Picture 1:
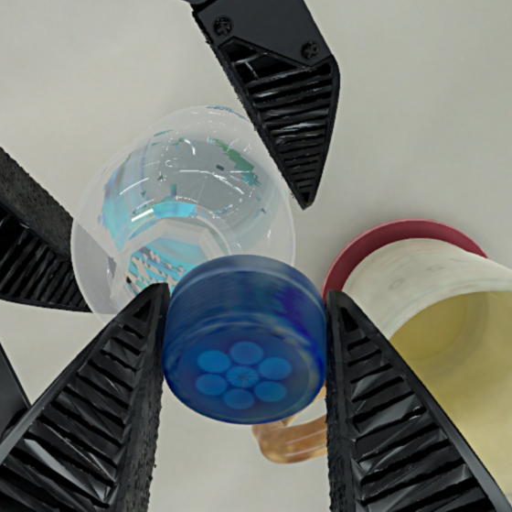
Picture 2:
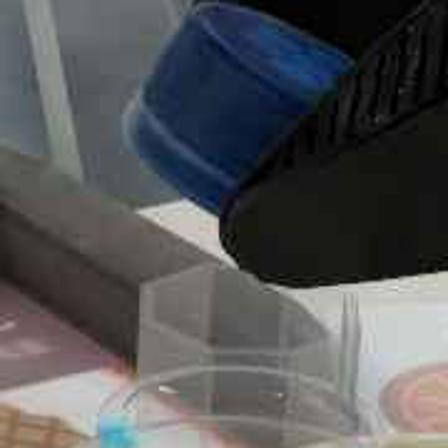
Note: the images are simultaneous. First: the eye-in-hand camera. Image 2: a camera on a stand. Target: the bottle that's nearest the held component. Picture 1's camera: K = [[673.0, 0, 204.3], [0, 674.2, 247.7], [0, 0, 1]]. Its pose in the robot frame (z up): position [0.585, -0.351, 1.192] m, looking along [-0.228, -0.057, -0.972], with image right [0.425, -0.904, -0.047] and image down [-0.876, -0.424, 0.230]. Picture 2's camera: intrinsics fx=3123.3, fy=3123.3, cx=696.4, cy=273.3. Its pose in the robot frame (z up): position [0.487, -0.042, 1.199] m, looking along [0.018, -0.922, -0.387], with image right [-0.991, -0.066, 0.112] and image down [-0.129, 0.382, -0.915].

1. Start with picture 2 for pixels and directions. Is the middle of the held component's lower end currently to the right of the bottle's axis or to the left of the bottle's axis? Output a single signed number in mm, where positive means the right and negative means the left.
-1.7
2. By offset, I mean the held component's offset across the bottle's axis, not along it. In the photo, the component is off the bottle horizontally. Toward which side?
The left side
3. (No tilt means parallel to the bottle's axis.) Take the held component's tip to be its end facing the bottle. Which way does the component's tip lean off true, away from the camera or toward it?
Toward
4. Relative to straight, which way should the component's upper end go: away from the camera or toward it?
Its upper end should go toward the camera.
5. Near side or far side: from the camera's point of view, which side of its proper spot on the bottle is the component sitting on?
Far side
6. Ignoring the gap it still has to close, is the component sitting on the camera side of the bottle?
No
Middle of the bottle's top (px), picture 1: [169, 288]
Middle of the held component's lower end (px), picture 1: [246, 313]
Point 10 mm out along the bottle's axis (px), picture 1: [164, 303]
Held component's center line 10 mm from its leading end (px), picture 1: [244, 350]
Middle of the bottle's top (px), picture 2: [249, 307]
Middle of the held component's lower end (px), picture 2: [241, 188]
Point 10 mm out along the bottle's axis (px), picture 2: [254, 224]
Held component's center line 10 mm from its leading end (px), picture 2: [283, 114]
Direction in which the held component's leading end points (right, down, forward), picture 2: [-0.51, 0.83, 0.23]
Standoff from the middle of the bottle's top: 7.6 mm
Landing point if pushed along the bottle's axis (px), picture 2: [238, 249]
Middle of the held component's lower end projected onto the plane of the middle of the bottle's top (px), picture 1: [245, 301]
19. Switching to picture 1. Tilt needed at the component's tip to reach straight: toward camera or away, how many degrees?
Away, 25°
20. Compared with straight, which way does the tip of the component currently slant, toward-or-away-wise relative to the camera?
Toward the camera
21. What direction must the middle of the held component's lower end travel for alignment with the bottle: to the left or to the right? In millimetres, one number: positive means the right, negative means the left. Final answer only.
-16.5
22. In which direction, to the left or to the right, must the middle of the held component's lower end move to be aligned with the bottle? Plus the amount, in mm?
16.5 mm left
